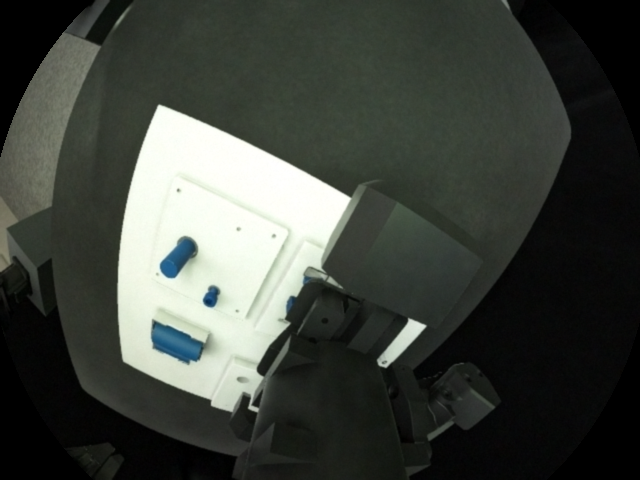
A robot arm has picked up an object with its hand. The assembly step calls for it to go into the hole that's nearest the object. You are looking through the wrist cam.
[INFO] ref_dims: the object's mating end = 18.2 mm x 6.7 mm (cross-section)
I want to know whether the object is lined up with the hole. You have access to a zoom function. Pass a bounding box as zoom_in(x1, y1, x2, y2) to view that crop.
zoom_in(270, 230, 370, 330)
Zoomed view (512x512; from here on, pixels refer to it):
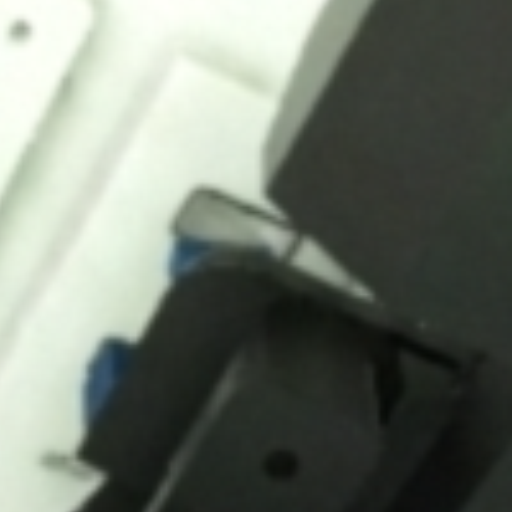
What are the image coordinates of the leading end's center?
[219, 258]
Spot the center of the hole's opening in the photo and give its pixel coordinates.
[238, 232]
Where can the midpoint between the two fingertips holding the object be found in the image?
[271, 331]
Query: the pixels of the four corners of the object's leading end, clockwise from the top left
[174, 238], [271, 245], [262, 276], [166, 271]
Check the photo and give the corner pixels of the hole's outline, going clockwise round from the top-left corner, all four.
[200, 195], [295, 235], [274, 267], [180, 228]
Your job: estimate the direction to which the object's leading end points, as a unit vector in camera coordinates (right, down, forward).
[-0.27, -0.38, 0.88]
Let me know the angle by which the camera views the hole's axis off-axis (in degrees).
32.0
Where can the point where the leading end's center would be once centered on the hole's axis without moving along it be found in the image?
[240, 240]
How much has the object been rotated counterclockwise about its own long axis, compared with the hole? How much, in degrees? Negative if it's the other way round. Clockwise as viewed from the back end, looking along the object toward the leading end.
16.3
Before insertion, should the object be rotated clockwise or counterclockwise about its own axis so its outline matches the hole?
Clockwise
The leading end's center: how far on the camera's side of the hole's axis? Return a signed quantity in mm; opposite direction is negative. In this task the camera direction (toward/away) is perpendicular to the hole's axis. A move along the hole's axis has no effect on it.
-3
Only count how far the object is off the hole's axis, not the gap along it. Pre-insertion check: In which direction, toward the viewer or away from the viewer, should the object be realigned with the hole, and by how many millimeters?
Toward the viewer, 3 mm
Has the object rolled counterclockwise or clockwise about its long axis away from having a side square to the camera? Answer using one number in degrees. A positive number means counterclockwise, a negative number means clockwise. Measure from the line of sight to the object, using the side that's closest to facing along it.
-33.5
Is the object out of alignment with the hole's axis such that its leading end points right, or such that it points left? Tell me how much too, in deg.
7.7° left
